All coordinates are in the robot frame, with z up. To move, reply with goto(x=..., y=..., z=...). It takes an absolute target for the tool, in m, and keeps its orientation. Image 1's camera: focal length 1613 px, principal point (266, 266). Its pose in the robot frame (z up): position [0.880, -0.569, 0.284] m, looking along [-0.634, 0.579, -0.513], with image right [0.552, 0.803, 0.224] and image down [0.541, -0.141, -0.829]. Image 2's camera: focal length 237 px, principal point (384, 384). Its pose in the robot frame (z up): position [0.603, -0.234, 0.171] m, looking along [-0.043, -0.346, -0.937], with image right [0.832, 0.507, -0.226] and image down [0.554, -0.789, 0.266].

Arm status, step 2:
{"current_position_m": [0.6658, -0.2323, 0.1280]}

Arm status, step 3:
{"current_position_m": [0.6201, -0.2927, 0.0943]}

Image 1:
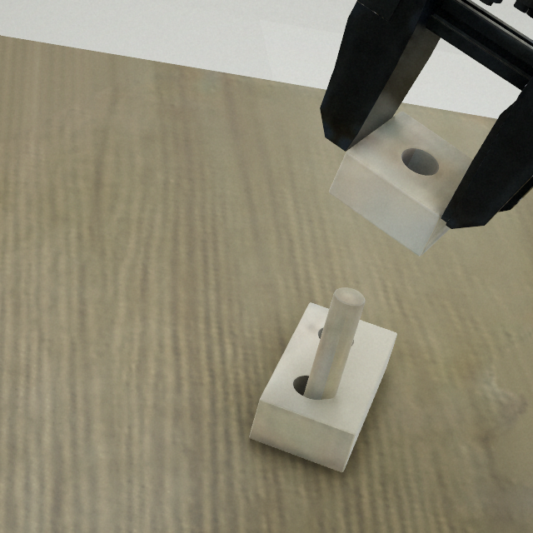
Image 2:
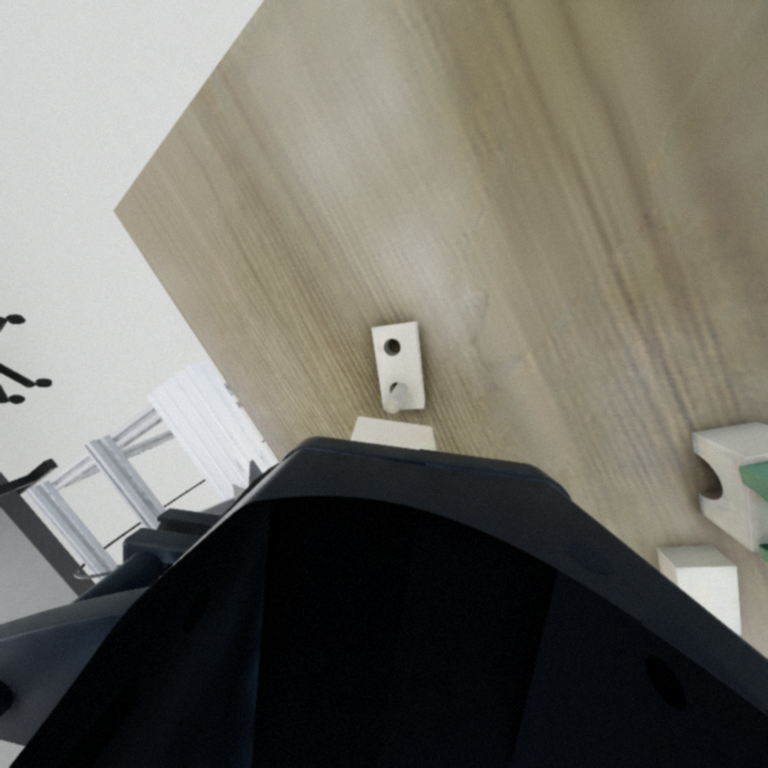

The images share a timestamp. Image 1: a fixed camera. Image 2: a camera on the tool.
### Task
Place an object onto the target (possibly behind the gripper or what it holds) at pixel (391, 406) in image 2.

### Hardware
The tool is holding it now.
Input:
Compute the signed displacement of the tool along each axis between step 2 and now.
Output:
[-0.0457, -0.0604, -0.0337]
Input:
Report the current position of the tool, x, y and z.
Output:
[0.6201, -0.2927, 0.0943]
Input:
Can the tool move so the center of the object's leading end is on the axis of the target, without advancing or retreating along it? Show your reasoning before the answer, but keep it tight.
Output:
Now at [0.6201, -0.2927, 0.0943]
Move by [-0.0082, 0.0007, 0.0000]
x: 0.6201 - 0.0082 = 0.6119
y: -0.2927 + 0.0007 = -0.2920
z: 0.0943 + 0.0000 = 0.0943
Final answer: goto(x=0.6119, y=-0.2920, z=0.0943)
